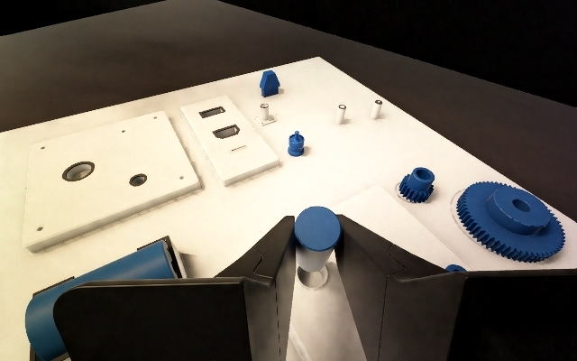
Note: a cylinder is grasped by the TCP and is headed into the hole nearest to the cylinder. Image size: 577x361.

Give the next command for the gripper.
Swing the cylinder's top 15 degrees away from the viewer, pivoting on its lower end. Move the cylinder 2 mm to the right. Then push it straight in.
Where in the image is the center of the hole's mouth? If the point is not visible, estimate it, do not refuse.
[312, 272]
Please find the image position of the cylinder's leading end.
[311, 255]
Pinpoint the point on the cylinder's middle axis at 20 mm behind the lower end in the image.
[313, 246]
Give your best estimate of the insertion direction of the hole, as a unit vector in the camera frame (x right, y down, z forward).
[-0.02, 0.67, 0.74]
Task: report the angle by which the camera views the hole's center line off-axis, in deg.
23
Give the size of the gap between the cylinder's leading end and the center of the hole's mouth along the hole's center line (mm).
19
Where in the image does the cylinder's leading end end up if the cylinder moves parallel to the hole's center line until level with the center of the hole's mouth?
[308, 271]
